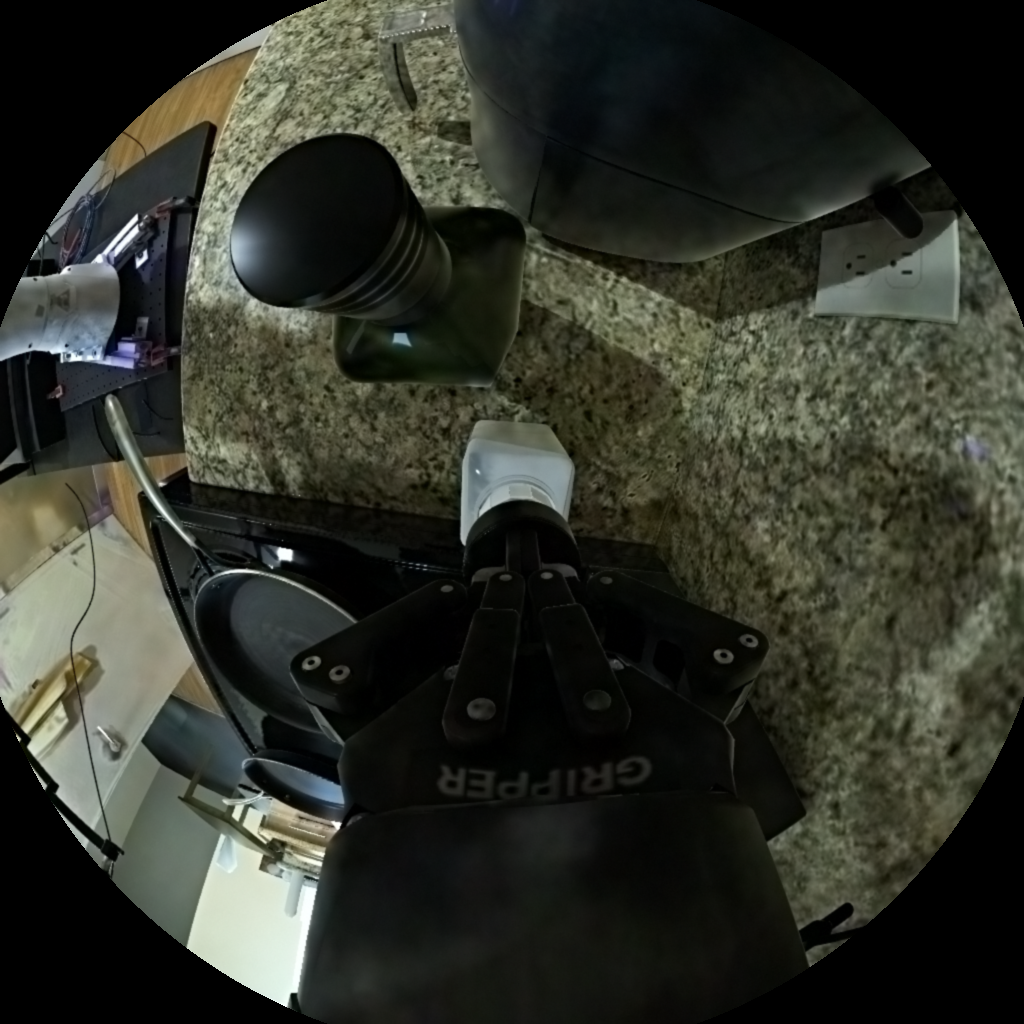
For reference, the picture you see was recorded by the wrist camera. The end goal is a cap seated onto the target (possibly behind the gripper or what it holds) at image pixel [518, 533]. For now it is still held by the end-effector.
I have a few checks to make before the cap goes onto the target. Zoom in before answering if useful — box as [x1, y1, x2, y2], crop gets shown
[430, 420, 630, 620]
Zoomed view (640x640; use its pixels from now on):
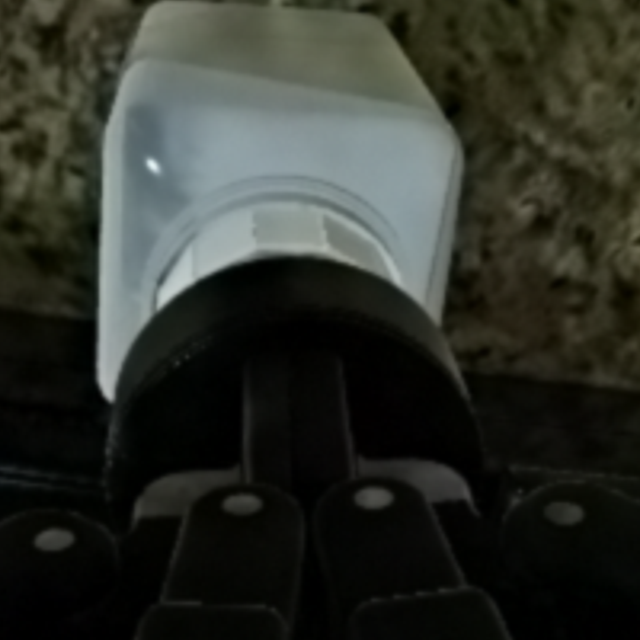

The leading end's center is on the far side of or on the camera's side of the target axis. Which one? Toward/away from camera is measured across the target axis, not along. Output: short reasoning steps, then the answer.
Leading end at [287, 415], target at [284, 364]
Gap along the axis ≈ 31.0 mm
Pushed straight on, it lands at [278, 328]
Its miss has a component of 36.5 px towards the camera
Scale that way ≈ 4.88 px/mm
Offset = 36.5 / 4.88 = 7.5 mm
Answer: Camera's side

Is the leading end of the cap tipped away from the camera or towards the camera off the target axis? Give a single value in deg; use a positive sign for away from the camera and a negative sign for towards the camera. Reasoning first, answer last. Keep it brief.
If it were straight, the cap would be seen about 31° from end-on
It's seen about 31° from end-on
Its back end leans 31 - 31 = 0°
Answer: 0

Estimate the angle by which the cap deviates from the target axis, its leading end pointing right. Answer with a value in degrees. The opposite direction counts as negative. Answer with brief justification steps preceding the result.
Leading end at [287, 415]
10 mm back along its center line: [292, 449]
If it were straight, that would be at [291, 449]
The difference has a component of 1.0 px right
At about 6.64 px/mm, that's 1.0 / 6.64 = 0.2 mm
Its back end leans asin(0.2 / 10) = 1° that way, so its leading end points left
Answer: -1
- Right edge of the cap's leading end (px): [460, 394]
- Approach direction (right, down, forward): [-0.03, -0.42, 0.91]
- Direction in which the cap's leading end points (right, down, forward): [-0.05, -0.42, 0.91]
